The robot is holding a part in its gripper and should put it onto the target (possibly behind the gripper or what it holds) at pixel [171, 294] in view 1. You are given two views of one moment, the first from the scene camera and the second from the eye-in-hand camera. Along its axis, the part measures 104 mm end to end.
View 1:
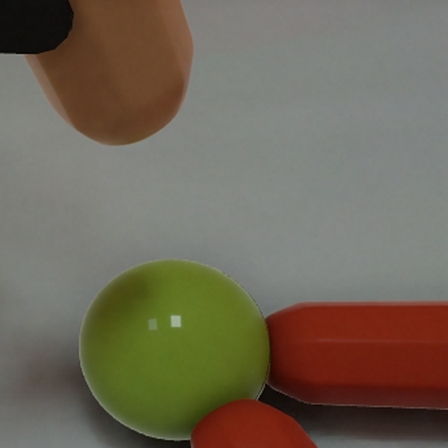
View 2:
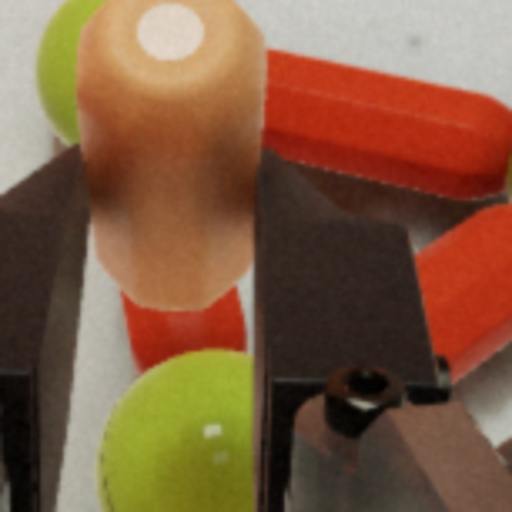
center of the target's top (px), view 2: (211, 401)
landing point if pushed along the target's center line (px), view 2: (182, 389)
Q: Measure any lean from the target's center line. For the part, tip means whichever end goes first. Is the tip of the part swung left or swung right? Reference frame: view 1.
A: It's swung right.
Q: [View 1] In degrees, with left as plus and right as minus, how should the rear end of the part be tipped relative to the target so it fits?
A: -17°
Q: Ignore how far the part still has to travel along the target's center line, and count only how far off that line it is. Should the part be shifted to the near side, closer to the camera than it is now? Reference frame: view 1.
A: Yes
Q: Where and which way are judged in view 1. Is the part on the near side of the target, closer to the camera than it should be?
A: No
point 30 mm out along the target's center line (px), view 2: (199, 256)
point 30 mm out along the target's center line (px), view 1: (174, 162)
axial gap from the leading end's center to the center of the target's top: 10.7 mm
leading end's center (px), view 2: (177, 340)
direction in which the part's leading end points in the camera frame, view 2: [0.04, 0.46, 0.89]
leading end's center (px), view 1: (189, 237)
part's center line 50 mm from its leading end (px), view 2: (172, 167)
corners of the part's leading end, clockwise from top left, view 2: (66, 334), (183, 238), (290, 346), (171, 449)
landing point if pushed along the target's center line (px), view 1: (187, 278)
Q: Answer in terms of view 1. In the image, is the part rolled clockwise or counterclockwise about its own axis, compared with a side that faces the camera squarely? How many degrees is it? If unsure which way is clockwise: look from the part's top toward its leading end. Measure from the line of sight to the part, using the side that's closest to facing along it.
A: counterclockwise, 18°
